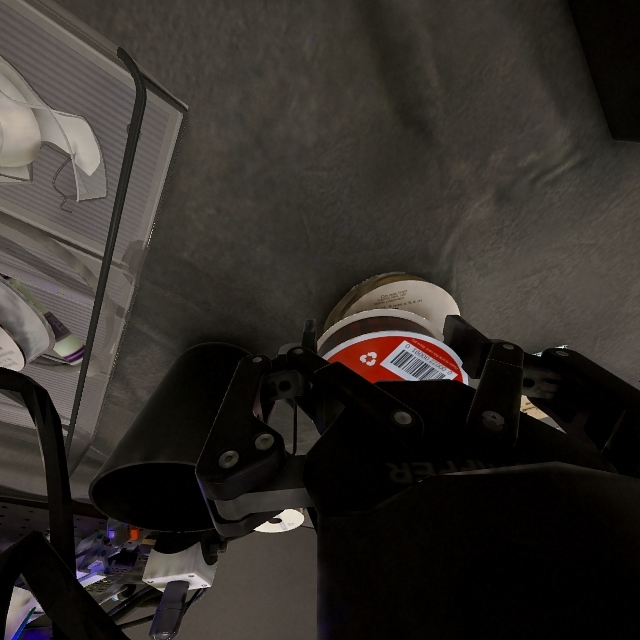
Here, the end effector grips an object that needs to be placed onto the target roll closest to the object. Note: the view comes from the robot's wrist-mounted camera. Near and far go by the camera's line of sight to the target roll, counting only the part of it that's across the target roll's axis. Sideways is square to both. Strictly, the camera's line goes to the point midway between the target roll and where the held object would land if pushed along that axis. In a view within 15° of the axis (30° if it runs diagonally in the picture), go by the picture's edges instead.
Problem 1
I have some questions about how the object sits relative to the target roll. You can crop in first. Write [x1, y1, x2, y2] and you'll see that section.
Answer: [280, 240, 540, 500]
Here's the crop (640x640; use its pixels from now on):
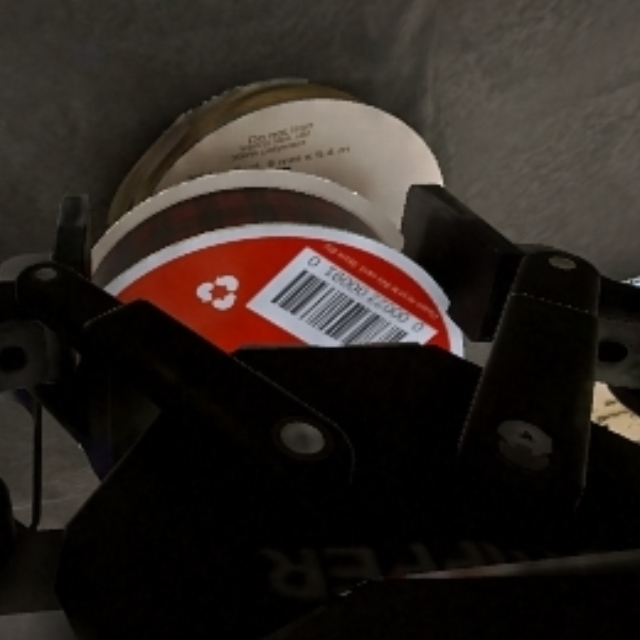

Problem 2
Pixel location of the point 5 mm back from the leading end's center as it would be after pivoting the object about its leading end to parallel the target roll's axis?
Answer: (244, 336)

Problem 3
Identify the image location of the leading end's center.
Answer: (239, 324)

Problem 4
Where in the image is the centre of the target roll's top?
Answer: (242, 256)

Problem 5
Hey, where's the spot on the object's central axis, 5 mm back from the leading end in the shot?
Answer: (242, 336)

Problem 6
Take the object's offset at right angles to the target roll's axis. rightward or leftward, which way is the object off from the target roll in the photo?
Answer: leftward

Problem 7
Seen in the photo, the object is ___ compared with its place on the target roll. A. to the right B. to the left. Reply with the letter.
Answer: B

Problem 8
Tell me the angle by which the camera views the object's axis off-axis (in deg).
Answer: 42

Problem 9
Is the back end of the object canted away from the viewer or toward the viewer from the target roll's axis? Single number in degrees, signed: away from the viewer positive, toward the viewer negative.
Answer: -5

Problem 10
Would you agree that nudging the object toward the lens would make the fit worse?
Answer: No

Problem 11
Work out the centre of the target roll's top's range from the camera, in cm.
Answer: 19.8 cm

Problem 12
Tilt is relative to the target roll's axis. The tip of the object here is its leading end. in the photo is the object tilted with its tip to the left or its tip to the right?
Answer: right

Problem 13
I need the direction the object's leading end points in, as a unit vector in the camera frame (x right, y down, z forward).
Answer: [0.02, -0.47, 0.88]

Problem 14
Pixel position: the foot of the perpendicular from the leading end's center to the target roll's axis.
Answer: (265, 307)

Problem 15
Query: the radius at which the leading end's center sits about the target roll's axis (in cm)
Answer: 0.91
